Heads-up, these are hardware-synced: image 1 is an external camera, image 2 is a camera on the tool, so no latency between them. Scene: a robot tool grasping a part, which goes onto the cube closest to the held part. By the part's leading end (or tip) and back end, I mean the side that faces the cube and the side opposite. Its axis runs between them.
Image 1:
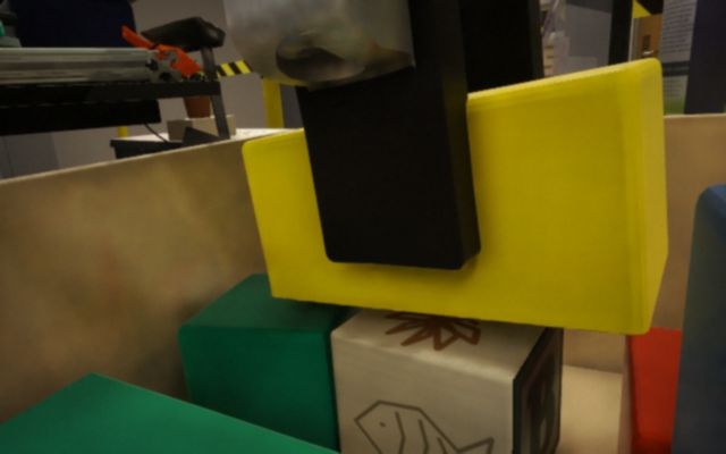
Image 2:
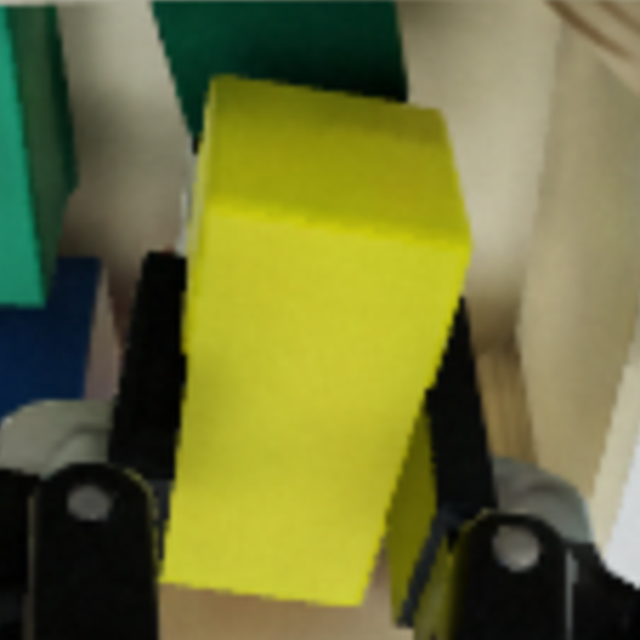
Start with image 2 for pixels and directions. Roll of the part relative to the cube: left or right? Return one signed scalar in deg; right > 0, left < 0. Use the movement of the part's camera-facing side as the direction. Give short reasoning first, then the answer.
Across its leading end, its midline runs from [182, 269] to [396, 300]
Matched to the cube, that would run from [182, 271] to [397, 299]
So it's rolled about 1° right
Answer: +1

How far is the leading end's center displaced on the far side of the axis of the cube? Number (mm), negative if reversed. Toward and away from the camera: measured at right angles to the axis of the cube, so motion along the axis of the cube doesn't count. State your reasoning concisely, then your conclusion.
Image 2: leading end at [290, 285], cube at [289, 250]
Image 1: leading end at [453, 276], cube at [452, 312]
Let g be the gap along the axis, d the offset away from image 2's camera, and s the offset to the right in image 2
s ≈ 0.2 mm
In image 2 it looks 4.6 mm out along the axis: 0.67 g + 0.74 d = 4.6
In image 1 it looks 6.0 mm out along the axis: 0.9 g - 0.12 d + 0.41 s = 6.0
Solving: g = 6.6 mm, d = 0.2 mm
Answer: +0.2

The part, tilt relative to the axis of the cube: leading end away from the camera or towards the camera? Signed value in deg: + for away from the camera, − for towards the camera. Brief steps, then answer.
If it were straight, the part would be seen about 44° from end-on
It's seen about 37° from end-on
Its back end leans 44 - 37 = 7° towards the camera, so its leading end points away from the camera
Answer: +7

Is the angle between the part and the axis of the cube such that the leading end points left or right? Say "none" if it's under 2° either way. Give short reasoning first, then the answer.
Leading end at [290, 285]
20 mm back along its center line: [287, 385]
If it were straight, that would be at [290, 399]
The difference has a component of 3.4 px left
At about 8.2 px/mm, that's 3.4 / 8.2 = 0.4 mm
Its back end leans asin(0.4 / 20) = 1° that way, so its leading end points right
Answer: none
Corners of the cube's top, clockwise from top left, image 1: [325, 331], [414, 270], [567, 295], [514, 382]
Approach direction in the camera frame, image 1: [0.07, 0.96, 0.27]
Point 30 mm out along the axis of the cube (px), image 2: [289, 418]
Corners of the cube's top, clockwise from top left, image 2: [187, 149], [422, 175], [377, 339], [168, 318]
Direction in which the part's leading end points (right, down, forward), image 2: [0.03, -0.54, 0.84]
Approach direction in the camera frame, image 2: [0.01, -0.64, 0.77]
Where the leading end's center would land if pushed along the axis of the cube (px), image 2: [290, 252]
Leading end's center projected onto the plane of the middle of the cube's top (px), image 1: [454, 312]

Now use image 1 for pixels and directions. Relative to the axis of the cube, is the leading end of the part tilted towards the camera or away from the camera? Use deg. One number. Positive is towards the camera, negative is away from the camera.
+1
